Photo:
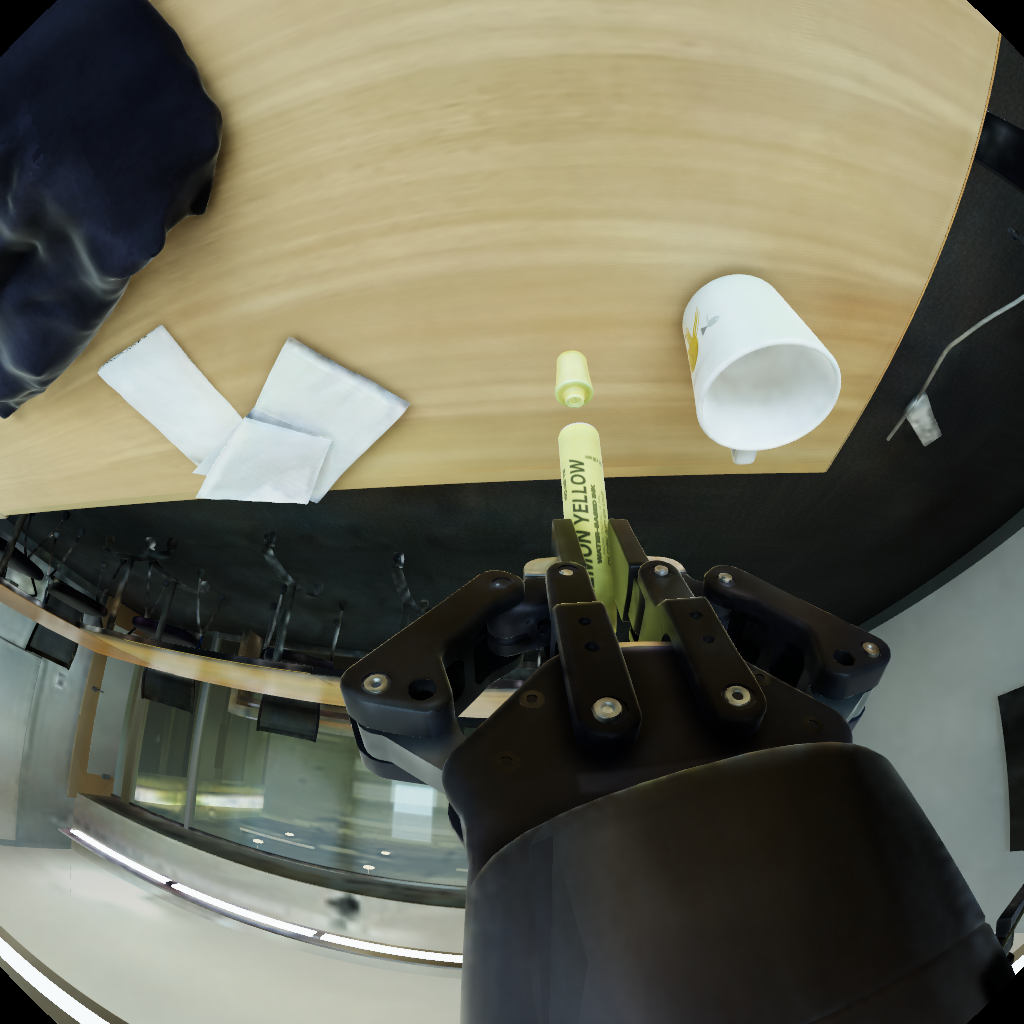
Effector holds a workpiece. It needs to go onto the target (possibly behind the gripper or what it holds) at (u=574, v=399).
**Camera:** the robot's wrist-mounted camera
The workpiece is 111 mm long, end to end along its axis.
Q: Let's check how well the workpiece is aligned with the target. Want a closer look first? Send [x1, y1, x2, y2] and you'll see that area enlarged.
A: [500, 360, 650, 510]
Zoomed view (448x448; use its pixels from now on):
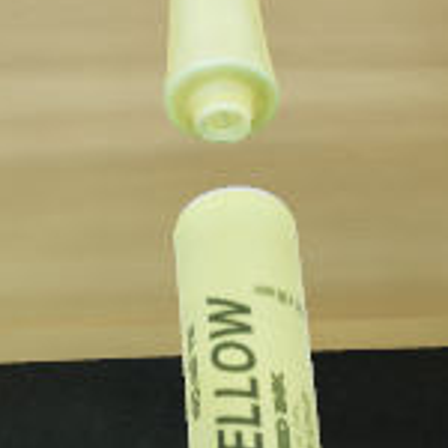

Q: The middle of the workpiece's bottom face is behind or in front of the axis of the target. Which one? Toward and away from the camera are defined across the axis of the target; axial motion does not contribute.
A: behind

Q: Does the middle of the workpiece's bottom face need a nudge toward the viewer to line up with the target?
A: yes
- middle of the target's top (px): (223, 118)
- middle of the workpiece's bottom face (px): (234, 225)
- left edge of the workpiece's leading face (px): (174, 230)
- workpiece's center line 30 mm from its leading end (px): (250, 386)
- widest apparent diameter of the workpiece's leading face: 120 px
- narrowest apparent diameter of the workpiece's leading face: 81 px
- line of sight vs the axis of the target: 45°
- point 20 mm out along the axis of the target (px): (230, 212)
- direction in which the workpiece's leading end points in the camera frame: [0.01, -0.84, 0.55]
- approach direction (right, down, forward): [0.03, -0.85, 0.52]

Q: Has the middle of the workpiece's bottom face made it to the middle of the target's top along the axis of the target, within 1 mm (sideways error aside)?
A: no
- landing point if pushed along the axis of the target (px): (226, 128)
